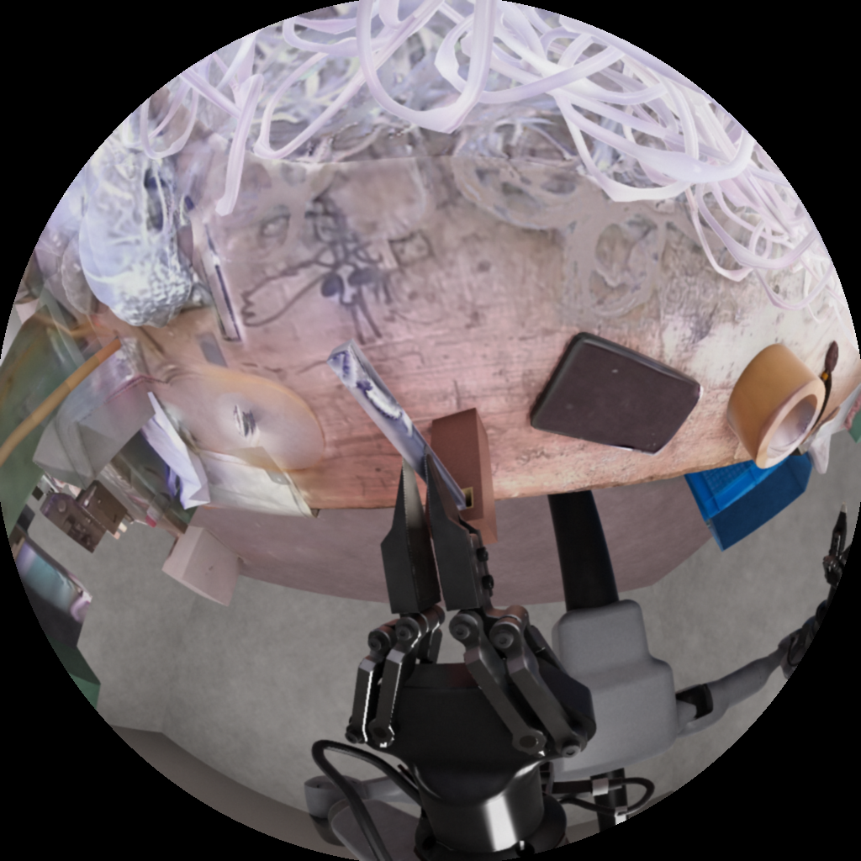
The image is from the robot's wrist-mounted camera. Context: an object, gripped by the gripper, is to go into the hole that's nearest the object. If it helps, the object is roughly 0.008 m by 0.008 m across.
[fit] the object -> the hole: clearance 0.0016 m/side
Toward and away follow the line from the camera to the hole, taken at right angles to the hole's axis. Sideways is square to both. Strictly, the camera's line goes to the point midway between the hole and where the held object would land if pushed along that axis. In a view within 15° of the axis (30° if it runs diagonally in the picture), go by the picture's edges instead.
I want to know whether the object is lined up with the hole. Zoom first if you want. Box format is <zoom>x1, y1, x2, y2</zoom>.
<zoom>410, 470, 510, 570</zoom>
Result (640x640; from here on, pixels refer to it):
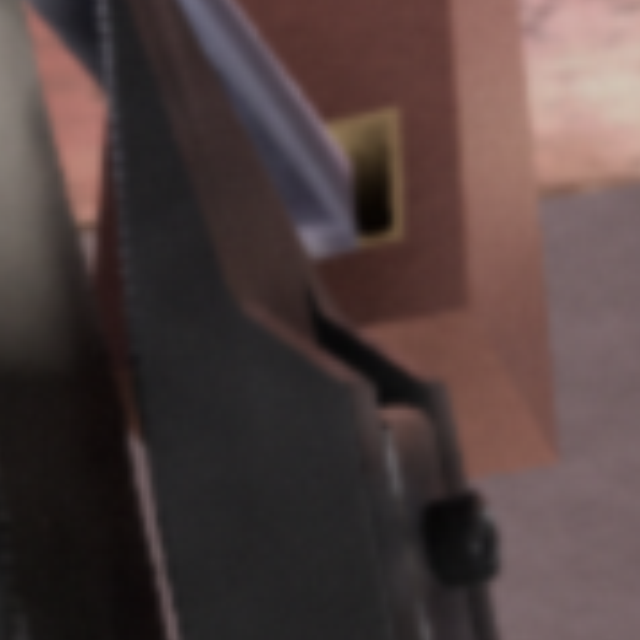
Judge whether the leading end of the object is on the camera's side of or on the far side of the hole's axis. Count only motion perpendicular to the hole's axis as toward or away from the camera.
camera's side
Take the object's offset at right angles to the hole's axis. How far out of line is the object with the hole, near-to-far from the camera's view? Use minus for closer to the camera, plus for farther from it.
-5 mm
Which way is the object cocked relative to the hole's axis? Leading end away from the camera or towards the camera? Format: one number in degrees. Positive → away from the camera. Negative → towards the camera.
2
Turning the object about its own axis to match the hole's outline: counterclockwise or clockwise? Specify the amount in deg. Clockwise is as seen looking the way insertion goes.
clockwise, 3°
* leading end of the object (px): [306, 218]
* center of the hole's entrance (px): [325, 187]
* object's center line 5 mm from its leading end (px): [282, 187]
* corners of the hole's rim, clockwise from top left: [261, 145], [388, 117], [392, 231], [259, 258]
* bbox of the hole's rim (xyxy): [259, 117, 392, 258]
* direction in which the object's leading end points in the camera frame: [0.44, 0.64, 0.63]
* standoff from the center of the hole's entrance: 4 mm
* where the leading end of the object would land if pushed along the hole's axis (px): [325, 246]
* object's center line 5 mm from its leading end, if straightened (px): [284, 184]
